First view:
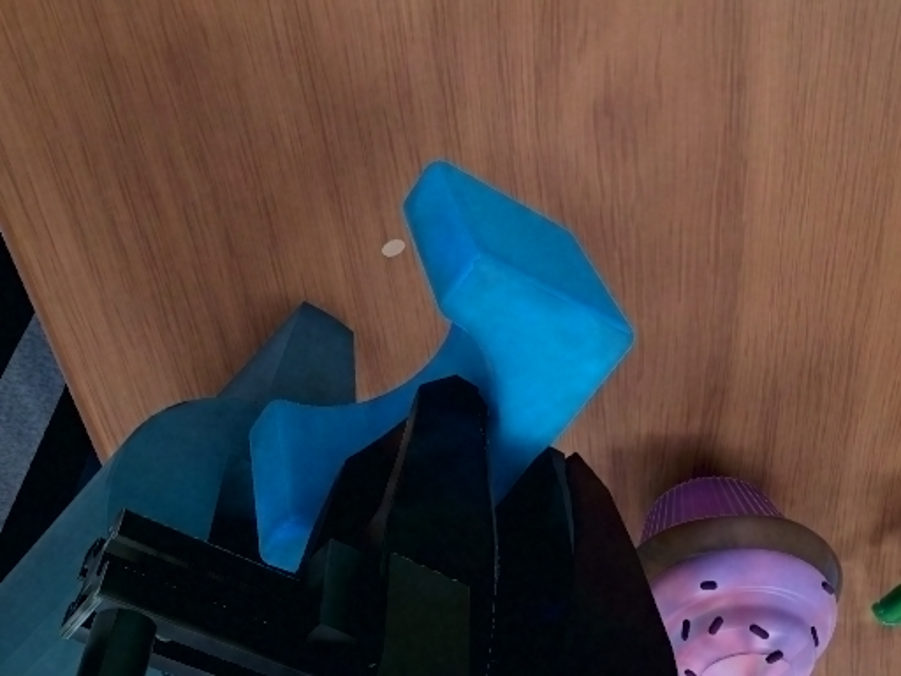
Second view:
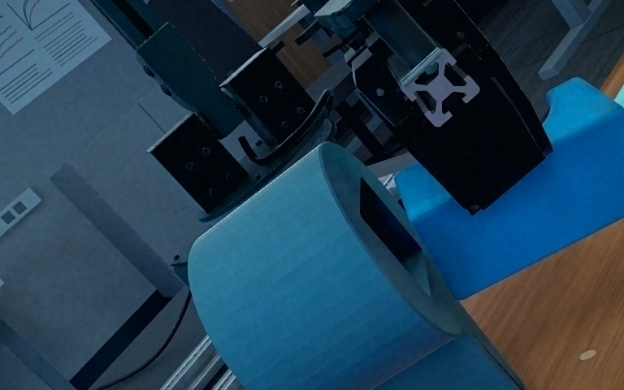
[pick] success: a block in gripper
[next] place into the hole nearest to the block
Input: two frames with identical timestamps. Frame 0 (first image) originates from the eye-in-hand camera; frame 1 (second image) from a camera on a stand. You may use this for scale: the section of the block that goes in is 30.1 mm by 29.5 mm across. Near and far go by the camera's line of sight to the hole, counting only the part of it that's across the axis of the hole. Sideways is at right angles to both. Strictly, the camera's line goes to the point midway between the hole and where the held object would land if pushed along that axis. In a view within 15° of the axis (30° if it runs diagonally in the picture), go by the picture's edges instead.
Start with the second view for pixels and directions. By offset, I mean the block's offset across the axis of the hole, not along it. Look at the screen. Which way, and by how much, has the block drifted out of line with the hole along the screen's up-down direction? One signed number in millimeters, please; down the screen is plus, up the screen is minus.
+5.3 mm

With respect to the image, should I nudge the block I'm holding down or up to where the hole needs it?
up

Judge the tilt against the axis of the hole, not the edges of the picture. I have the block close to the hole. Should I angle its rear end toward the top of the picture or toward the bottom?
Top

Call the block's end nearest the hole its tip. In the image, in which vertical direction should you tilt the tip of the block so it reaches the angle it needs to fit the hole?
Down

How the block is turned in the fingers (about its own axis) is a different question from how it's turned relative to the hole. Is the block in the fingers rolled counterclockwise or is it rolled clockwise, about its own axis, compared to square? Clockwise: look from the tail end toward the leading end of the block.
Counterclockwise

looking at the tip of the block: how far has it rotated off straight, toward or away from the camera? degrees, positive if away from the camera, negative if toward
-8°

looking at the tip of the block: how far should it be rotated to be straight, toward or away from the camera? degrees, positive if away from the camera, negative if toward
+8°

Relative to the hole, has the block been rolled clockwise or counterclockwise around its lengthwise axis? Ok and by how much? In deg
Counterclockwise, 8 deg
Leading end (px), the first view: (327, 523)
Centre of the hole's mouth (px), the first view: (293, 561)
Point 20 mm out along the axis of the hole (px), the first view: (367, 495)
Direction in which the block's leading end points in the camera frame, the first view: [-0.57, 0.74, 0.36]
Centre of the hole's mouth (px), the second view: (394, 234)
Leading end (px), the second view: (422, 237)
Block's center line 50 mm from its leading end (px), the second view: (590, 152)
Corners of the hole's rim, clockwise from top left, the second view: (360, 175), (422, 249), (431, 299), (359, 215)
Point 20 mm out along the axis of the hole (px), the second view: (452, 193)
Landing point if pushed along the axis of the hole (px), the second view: (405, 249)
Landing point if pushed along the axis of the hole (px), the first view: (306, 542)

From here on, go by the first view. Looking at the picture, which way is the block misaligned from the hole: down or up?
Up

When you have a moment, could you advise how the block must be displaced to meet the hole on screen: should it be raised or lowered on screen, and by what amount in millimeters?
Lowered, 0.9 mm
